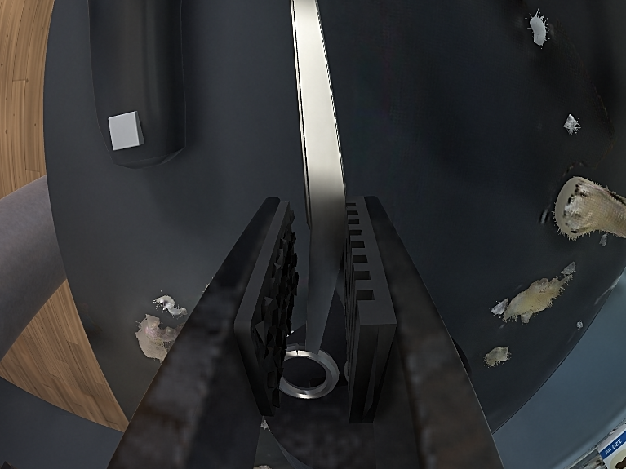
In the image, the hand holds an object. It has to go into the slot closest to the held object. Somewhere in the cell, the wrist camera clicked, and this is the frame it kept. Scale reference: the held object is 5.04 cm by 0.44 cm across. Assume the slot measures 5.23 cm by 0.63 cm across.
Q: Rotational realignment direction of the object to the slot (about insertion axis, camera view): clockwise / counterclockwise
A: counterclockwise
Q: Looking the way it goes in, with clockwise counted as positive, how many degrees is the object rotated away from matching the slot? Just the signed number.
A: +6
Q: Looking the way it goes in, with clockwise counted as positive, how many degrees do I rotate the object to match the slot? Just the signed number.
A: -6
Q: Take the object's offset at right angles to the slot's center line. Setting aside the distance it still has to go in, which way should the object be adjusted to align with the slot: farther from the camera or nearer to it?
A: Farther
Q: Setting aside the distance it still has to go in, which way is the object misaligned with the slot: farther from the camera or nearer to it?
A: Nearer
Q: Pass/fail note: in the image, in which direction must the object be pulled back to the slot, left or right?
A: Right
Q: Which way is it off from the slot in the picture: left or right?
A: Left
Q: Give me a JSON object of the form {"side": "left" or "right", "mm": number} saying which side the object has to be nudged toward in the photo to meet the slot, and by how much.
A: {"side": "right", "mm": 9.7}
